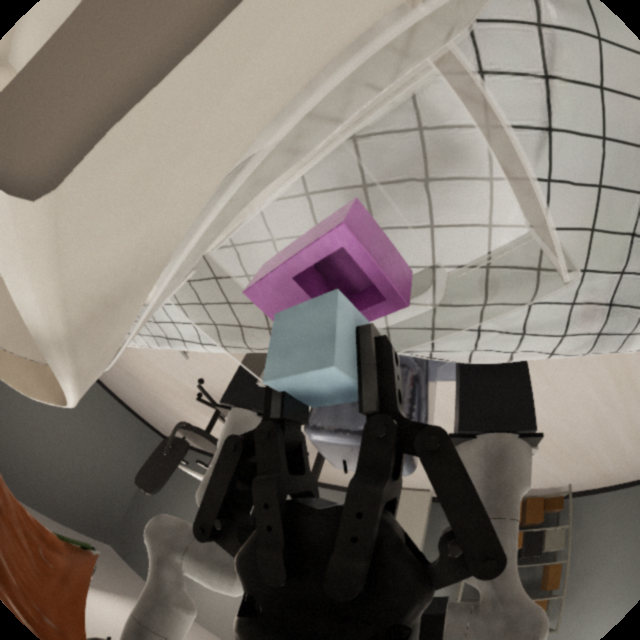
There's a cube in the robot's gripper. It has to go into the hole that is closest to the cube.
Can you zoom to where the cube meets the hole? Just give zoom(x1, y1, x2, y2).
zoom(200, 140, 470, 410)
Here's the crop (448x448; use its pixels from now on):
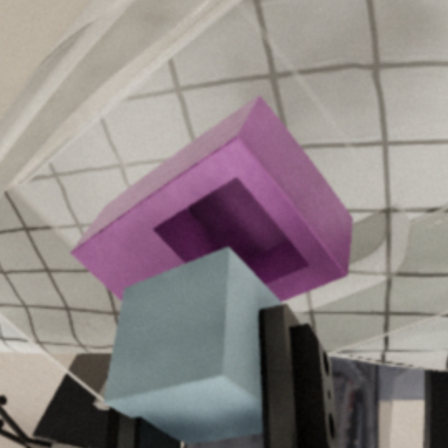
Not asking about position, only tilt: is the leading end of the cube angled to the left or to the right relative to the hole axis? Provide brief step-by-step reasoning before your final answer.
Leading end at (210, 300)
30 mm back along its center line: (202, 398)
If it were straight, that would be at (176, 385)
The difference has a component of 30.3 px to the right
At about 4.02 px/mm, that's 30.3 / 4.02 = 7.5 mm
Its tail end leans asin(7.5 / 30) = 14° that way, so its leading end points to the left
Answer: left
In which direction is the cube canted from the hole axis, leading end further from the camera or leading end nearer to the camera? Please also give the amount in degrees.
6 degrees nearer
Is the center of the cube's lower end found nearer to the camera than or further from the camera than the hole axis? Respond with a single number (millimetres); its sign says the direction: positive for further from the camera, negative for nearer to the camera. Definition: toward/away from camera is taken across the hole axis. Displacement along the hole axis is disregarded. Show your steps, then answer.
Leading end at (210, 300), hole at (229, 246)
Gap along the axis ≈ 23.0 mm
Pushed straight in, it lands at (230, 250)
Its miss has a component of 3.7 px further from the camera
Scale that way ≈ 2.37 px/mm
Offset = 3.7 / 2.37 = 1.6 mm
Answer: +1.6
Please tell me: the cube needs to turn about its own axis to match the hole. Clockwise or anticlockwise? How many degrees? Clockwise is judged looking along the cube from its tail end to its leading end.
9 degrees anticlockwise
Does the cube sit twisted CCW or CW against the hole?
It sits twisted 9° CW.
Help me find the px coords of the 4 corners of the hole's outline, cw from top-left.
(152, 229), (236, 176), (309, 265), (223, 302)
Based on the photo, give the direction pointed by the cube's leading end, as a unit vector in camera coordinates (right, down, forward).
[0.07, -0.82, 0.57]
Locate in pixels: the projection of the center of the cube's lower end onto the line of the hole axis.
(209, 296)
